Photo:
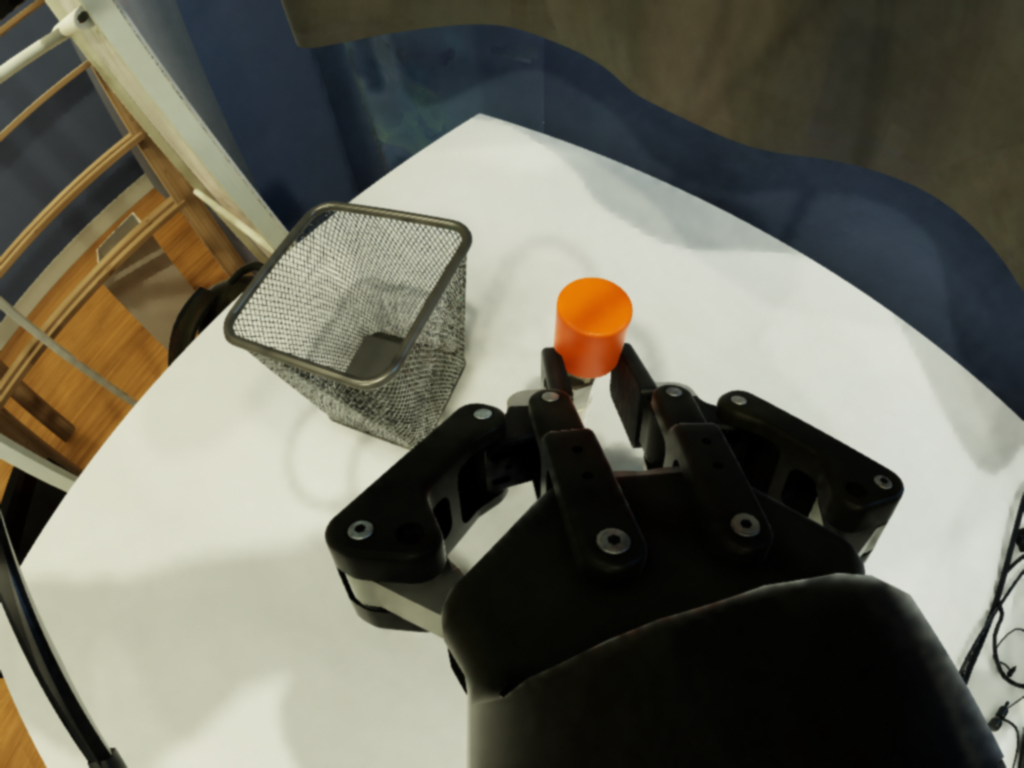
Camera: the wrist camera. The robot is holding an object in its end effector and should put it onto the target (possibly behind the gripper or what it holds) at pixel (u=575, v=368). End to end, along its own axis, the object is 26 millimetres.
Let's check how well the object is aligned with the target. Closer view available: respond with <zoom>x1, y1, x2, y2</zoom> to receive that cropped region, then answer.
<zoom>490, 280, 670, 460</zoom>
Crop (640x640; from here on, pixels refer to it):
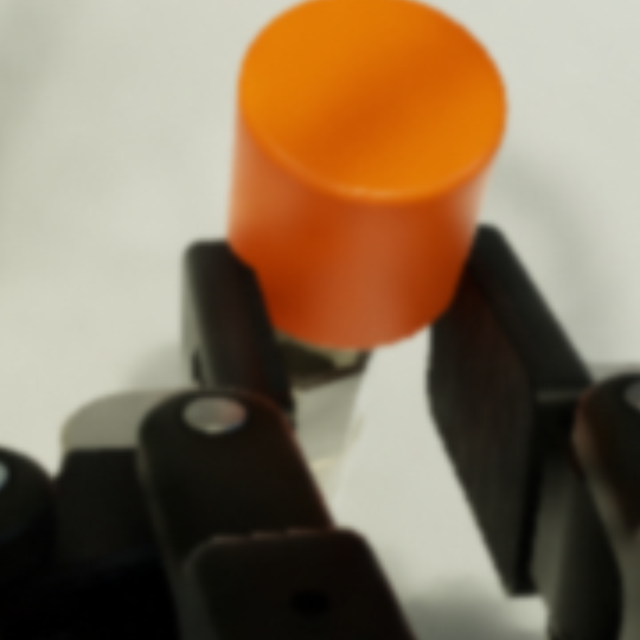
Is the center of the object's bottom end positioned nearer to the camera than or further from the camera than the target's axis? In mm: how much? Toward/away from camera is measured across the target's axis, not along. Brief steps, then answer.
Bottom at (344, 251), target at (303, 314)
Gap along the axis ≈ 17.9 mm
Pushed straight on, it lands at (327, 337)
Its miss has a component of 18.4 px nearer to the camera
Scale that way ≈ 7.76 px/mm
Offset = 18.4 / 7.76 = 2.4 mm
Answer: 2.4 mm nearer
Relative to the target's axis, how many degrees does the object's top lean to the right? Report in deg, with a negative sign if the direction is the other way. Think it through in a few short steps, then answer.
Bottom at (344, 251)
20 mm back along its center line: (366, 130)
If it were straight, that would be at (367, 134)
The difference has a component of 1.0 px to the left
At about 10.89 px/mm, that's 1.0 / 10.89 = 0.1 mm
Its top leans asin(0.1 / 20) = 0° that way
Answer: 0
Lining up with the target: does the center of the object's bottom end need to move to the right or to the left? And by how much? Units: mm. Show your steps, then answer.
Bottom at (344, 251), target at (303, 314)
Gap along the axis ≈ 17.9 mm
Pushed straight on, it lands at (327, 337)
Its miss has a component of 28.2 px to the right
Scale that way ≈ 8.98 px/mm
Offset = 28.2 / 8.98 = 3.1 mm
Answer: 3.1 mm left
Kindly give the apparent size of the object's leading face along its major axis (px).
239
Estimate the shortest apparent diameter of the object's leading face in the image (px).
197
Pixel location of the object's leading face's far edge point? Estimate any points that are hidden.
(360, 157)
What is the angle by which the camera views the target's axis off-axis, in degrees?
31
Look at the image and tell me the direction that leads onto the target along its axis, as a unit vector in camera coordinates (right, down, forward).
[0.03, 0.48, 0.88]
